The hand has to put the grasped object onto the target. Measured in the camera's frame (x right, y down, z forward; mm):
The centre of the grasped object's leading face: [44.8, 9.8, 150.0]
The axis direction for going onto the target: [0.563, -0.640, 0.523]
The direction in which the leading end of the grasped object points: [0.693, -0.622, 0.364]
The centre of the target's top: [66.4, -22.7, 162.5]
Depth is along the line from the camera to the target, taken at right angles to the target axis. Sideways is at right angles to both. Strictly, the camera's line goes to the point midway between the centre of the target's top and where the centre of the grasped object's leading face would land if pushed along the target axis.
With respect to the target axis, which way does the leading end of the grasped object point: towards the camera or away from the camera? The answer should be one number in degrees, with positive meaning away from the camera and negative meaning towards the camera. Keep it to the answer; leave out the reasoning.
-8
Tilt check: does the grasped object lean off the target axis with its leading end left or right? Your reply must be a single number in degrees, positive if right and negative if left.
9
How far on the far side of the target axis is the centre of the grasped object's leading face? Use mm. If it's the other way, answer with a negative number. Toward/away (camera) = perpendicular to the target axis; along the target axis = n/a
10.8
